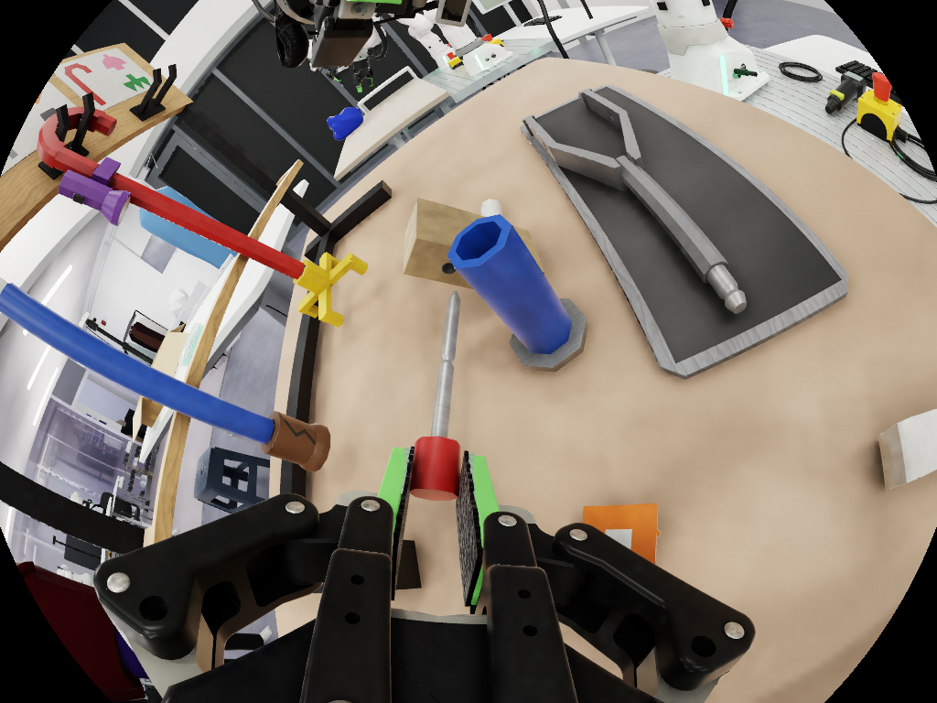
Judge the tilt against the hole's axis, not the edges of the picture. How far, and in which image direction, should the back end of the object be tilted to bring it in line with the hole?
8.7° to the right
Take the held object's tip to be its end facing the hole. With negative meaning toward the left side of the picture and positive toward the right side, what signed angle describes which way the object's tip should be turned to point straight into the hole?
-8.7°
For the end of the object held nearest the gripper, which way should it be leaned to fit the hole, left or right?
right
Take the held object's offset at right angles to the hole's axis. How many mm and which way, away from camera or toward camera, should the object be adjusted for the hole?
3 mm toward the camera.
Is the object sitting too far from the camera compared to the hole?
Yes
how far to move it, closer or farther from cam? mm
closer, 3 mm
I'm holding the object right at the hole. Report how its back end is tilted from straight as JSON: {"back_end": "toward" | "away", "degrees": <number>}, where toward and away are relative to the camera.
{"back_end": "toward", "degrees": 2.3}
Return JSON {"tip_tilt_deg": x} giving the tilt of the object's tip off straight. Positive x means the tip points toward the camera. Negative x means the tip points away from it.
{"tip_tilt_deg": -2.3}
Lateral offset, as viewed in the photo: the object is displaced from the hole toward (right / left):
Right
